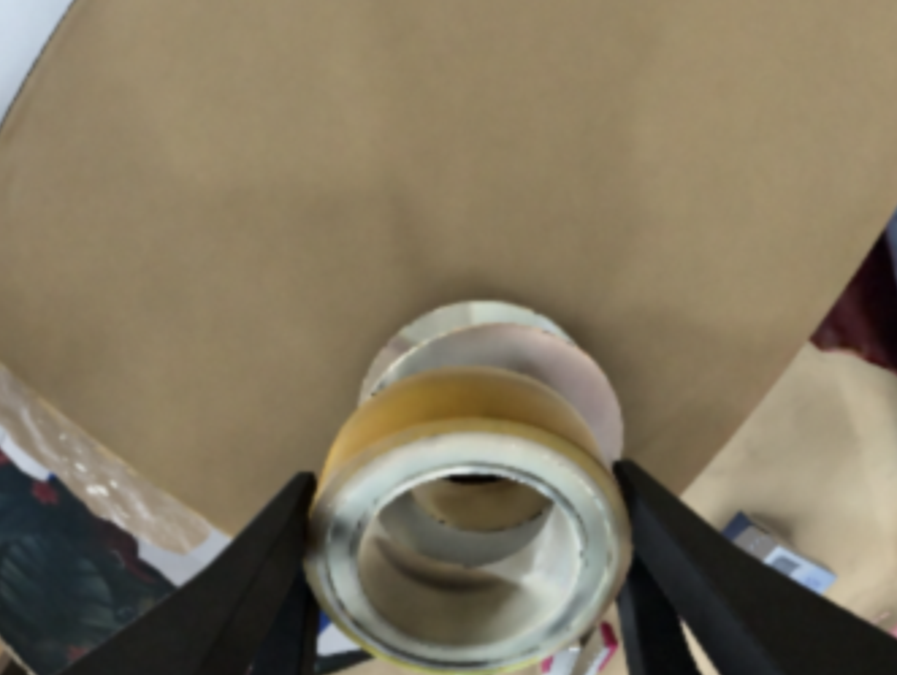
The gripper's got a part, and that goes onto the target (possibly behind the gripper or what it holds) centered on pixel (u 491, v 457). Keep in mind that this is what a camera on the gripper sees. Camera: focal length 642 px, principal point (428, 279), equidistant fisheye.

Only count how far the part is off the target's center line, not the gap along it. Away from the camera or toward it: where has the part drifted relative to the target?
Away from it

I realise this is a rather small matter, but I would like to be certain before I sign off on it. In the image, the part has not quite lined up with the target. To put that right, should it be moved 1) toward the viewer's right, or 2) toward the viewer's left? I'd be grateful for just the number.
1

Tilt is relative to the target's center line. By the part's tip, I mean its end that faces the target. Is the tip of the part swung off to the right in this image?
Yes.
